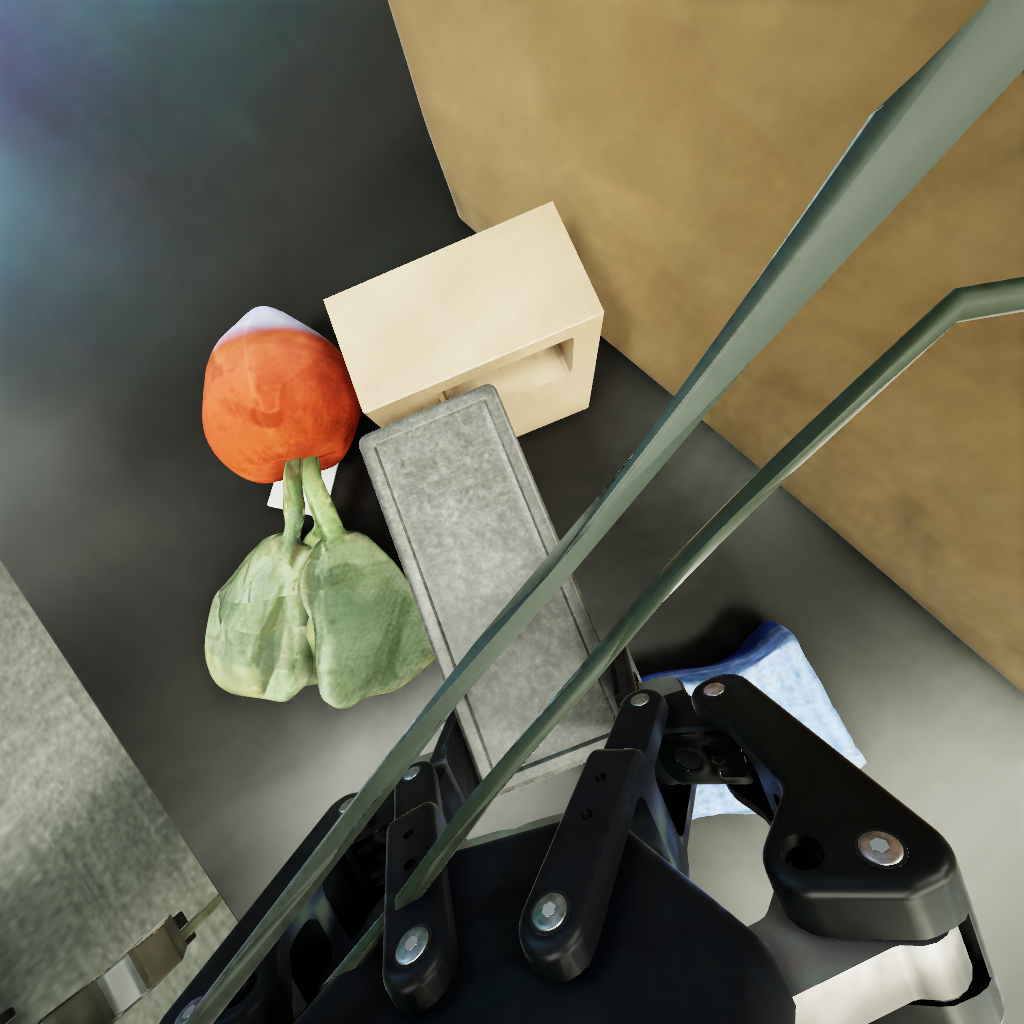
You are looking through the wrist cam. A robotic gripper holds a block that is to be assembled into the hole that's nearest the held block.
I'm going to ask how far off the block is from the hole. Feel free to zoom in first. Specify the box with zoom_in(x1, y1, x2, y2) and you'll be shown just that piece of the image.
zoom_in(70, 130, 680, 740)
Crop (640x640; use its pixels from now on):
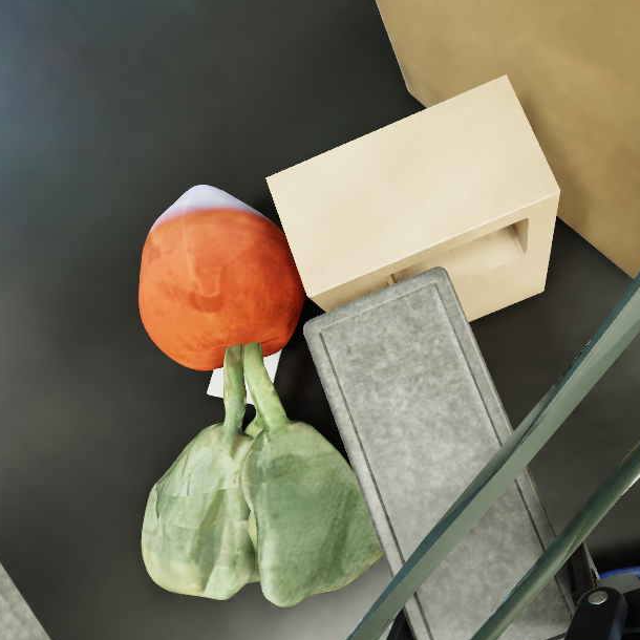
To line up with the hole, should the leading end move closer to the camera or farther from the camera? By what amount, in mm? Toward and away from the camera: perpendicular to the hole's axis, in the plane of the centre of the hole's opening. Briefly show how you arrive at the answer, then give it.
Leading end at (381, 305), hole at (460, 265)
Gap along the axis ≈ 7.1 mm
Pushed straight in, it lands at (375, 288)
Its miss has a component of 10.4 px closer to the camera
Scale that way ≈ 1.14 px/mm
Offset = 10.4 / 1.14 = 9.1 mm
Answer: Farther, 9.1 mm
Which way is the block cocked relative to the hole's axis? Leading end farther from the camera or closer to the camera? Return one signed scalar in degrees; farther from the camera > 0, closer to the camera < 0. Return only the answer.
-2
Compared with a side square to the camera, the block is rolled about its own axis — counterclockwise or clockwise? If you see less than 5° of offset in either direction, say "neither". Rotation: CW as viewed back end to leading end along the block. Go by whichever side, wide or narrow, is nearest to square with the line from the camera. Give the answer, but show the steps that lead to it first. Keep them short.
Across its leading end, its midline runs from (316, 332) to (446, 277)
Square to the camera, that would run from (313, 330) to (447, 280)
So it's rolled about 7° counterclockwise
Answer: Counterclockwise
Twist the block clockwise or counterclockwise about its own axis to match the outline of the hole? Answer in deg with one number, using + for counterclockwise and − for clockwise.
0
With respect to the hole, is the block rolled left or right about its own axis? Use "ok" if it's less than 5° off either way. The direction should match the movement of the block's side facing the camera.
ok
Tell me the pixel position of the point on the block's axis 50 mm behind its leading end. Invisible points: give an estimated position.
(431, 432)
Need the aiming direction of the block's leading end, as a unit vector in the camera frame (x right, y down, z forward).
[-0.37, -0.92, 0.14]
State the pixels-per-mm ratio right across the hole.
2.6
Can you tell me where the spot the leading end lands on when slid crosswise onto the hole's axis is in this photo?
(467, 281)
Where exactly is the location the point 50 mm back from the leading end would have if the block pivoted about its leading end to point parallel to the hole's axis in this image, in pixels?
(429, 432)
